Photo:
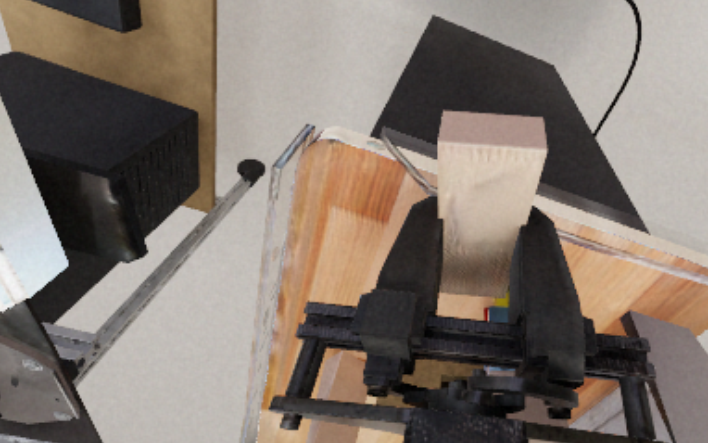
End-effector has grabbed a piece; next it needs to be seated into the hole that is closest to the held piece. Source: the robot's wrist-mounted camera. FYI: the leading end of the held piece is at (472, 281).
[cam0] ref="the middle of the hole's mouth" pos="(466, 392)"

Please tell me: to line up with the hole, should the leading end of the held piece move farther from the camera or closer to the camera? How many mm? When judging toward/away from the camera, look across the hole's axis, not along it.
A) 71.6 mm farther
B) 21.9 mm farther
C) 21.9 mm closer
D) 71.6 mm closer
C

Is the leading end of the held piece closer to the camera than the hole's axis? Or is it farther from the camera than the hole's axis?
Farther

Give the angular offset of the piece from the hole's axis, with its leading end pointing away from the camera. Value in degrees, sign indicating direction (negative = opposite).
+1

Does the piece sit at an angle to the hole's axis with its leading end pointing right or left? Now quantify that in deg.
1° left

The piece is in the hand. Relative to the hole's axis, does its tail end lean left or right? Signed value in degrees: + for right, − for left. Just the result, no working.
+1
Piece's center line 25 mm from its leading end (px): (476, 252)
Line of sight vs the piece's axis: 27°

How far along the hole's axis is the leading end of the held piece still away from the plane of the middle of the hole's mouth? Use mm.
Unclear from nearly end-on: roughly 69 to 95 mm. A look from the side would settle it.
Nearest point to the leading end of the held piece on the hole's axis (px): (472, 329)
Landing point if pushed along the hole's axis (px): (466, 353)
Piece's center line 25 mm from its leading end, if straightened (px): (475, 251)
